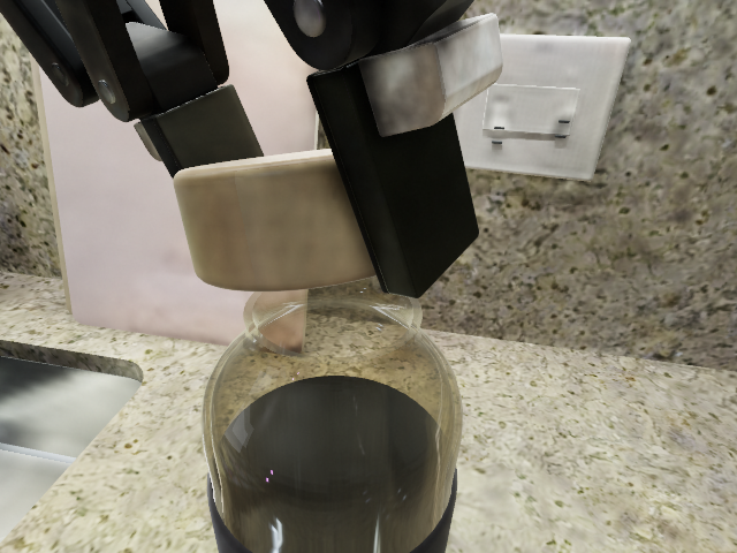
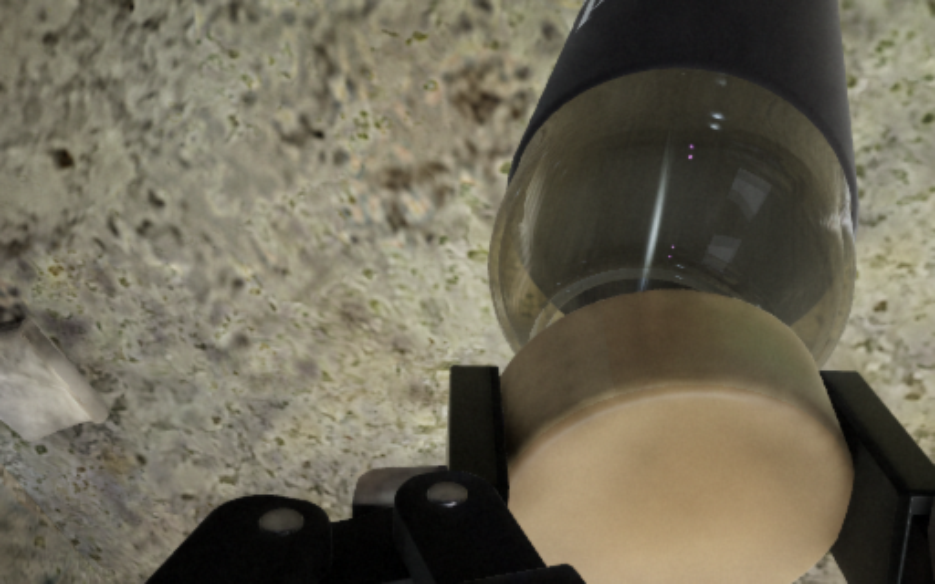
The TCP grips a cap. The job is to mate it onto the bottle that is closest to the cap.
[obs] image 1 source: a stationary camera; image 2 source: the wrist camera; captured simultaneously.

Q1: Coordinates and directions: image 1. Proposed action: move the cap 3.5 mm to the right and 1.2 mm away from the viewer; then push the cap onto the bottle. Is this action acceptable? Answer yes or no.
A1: No. Tilt the cap's back end 7 degrees to the right and 12 degrees toward the viewer, pivoting on its leading end. Then make that move, and slide it straight on.
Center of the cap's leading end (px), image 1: [317, 255]
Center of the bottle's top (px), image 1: [334, 306]
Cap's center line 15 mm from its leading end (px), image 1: [307, 185]
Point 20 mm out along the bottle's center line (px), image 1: [334, 226]
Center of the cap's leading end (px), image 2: [651, 412]
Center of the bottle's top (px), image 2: [648, 372]
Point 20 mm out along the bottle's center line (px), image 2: [634, 453]
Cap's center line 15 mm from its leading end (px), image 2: [666, 485]
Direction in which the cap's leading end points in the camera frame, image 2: [0.00, -0.61, 0.79]
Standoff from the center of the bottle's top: 13.8 mm
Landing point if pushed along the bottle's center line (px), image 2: [660, 358]
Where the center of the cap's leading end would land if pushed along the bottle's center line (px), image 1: [319, 309]
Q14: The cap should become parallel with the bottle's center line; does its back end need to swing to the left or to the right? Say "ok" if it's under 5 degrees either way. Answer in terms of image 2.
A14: Left
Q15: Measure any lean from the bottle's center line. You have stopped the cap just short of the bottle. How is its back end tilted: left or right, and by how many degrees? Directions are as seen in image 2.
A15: Right, 14°
